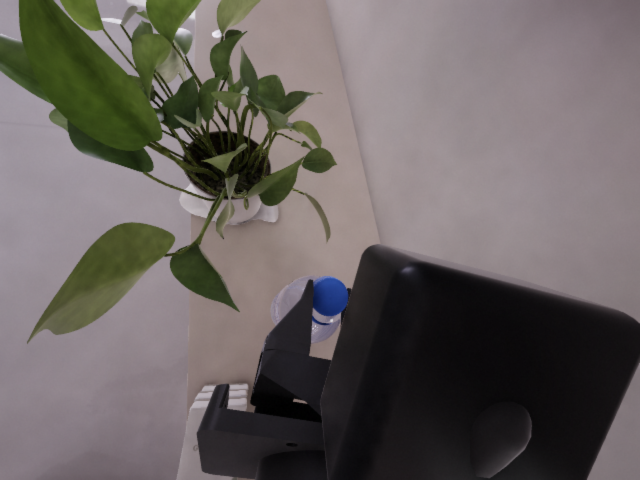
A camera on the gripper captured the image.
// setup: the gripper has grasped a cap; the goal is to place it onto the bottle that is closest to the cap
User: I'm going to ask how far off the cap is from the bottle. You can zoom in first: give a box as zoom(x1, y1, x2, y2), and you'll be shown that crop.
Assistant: zoom(260, 250, 360, 350)
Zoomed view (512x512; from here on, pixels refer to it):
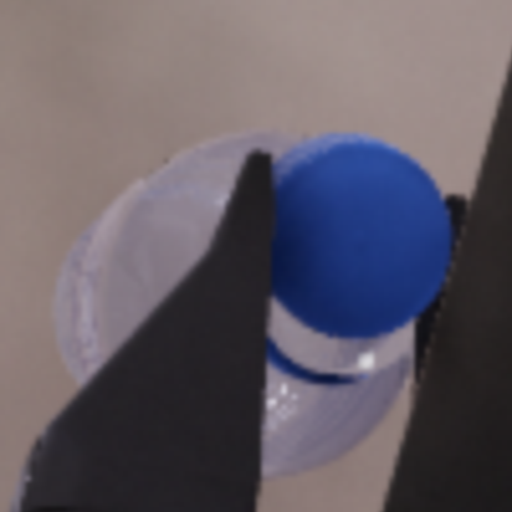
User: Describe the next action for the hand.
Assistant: Swing the cap's rear end 10 deg toward the top of the picture and 10 deg away from the viewer, pivoting on its leading end. Shift the cap 9 mm toward the bottom of the picture and 3 mm away from the viewer. Then guide it straight on.
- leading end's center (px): [342, 228]
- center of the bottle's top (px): [352, 289]
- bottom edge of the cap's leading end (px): [354, 325]
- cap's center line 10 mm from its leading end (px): [355, 237]
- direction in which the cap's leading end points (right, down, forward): [-0.16, 0.11, 0.98]
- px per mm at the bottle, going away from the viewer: 5.9
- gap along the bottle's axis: 7 mm
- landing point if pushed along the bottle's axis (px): [328, 231]
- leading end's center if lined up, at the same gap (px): [367, 288]
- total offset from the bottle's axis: 10 mm
